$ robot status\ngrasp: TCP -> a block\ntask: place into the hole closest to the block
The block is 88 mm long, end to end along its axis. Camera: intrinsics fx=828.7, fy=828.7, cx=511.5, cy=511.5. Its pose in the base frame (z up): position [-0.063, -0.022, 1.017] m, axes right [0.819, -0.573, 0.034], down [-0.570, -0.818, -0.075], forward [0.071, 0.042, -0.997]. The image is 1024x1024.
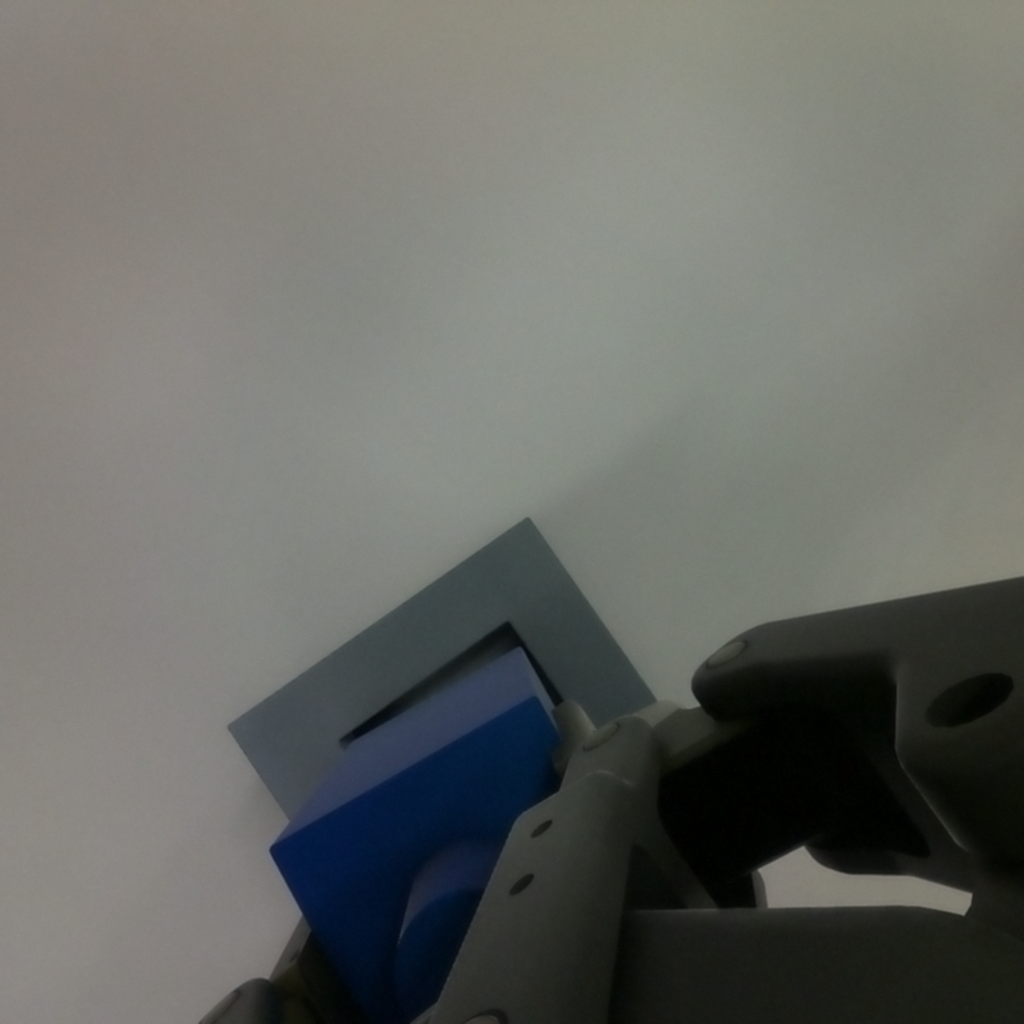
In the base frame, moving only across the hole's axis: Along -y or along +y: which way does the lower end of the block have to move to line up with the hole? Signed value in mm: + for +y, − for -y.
-0.1

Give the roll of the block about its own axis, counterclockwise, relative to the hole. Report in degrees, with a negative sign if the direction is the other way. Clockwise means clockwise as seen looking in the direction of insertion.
-6

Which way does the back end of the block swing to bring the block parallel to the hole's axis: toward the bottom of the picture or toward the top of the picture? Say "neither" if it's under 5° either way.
neither

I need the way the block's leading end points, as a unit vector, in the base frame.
[0.02, 0.01, -1.00]

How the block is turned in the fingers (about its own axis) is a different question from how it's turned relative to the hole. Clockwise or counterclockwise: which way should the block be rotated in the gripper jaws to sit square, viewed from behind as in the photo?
Counterclockwise

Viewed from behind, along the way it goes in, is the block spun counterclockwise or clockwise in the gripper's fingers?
clockwise

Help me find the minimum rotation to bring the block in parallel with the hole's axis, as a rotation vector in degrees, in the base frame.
[0, 1, 0]

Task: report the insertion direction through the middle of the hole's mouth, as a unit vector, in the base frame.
[0.00, 0.00, -1.00]

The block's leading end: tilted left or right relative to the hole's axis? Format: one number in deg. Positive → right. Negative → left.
1

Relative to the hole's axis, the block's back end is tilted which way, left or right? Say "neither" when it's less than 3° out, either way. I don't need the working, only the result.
neither

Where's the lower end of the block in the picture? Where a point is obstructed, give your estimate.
(483, 779)

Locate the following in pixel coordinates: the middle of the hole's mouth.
(482, 766)

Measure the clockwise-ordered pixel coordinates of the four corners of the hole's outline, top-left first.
(336, 740), (508, 619), (627, 791), (456, 917)

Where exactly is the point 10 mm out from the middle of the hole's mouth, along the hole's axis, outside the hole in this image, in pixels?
(482, 776)

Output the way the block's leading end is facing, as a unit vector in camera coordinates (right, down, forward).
[-0.02, 0.06, 1.00]

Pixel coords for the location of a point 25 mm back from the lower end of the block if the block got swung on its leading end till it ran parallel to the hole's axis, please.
(483, 811)

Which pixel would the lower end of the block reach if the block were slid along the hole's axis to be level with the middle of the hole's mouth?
(483, 765)
